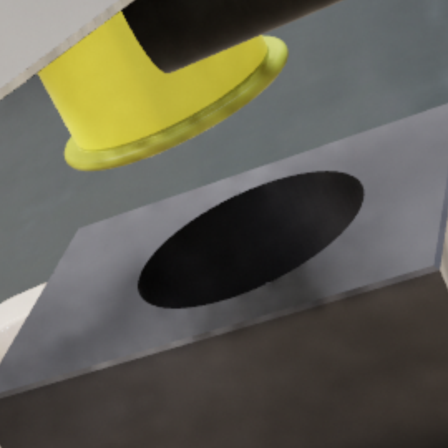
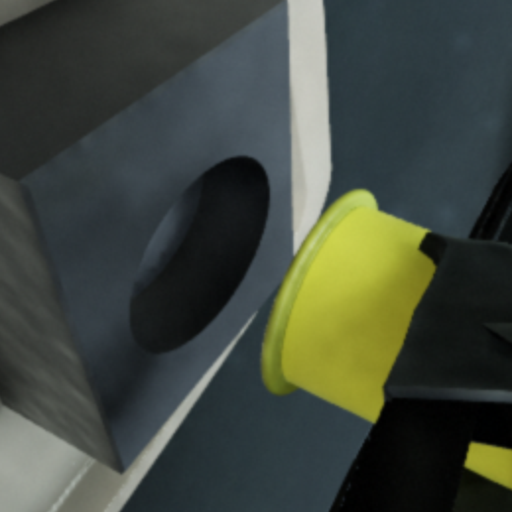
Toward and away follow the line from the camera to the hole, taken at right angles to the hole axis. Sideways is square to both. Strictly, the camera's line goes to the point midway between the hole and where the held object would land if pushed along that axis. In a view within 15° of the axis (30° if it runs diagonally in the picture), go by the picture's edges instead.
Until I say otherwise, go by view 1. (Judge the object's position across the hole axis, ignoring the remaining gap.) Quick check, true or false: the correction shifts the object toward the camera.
True
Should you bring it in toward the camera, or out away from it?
In toward the camera
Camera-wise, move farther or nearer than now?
Nearer
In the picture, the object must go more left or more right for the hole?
More right
